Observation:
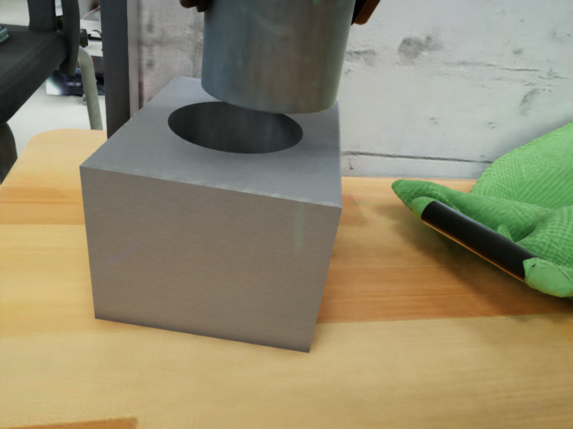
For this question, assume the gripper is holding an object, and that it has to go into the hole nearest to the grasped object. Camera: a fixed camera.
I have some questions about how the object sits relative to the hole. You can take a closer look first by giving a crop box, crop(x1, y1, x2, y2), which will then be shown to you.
crop(70, 0, 390, 320)
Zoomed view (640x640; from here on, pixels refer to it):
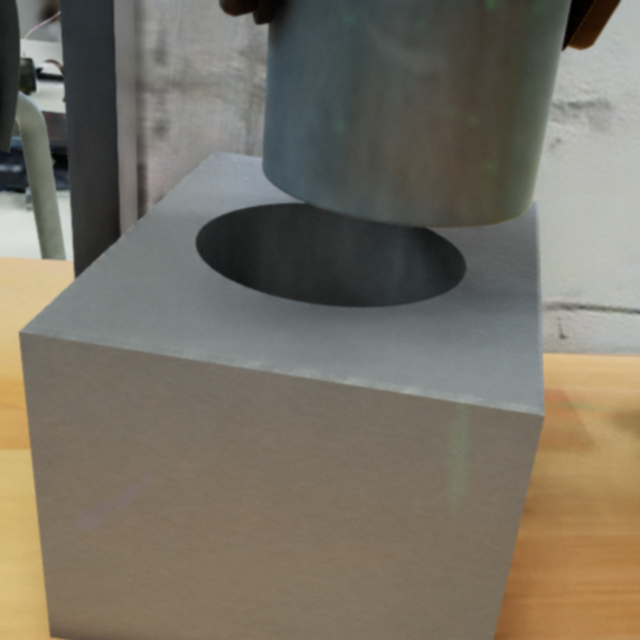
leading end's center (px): [398, 182]
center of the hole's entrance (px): [333, 249]
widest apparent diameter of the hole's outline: 272 px
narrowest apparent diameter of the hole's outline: 100 px
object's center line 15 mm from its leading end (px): [410, 84]
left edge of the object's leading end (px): [262, 165]
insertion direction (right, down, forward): [-0.13, 0.84, 0.52]
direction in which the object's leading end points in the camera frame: [-0.13, 0.85, 0.50]
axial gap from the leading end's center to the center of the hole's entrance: 13.5 mm
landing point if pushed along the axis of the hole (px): [389, 261]

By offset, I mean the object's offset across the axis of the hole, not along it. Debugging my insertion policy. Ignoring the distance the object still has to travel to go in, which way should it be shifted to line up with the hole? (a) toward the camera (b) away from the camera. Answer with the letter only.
b

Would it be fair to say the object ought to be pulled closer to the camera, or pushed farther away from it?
pushed

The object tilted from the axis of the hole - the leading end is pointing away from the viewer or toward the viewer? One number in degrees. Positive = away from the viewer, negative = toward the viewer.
-1
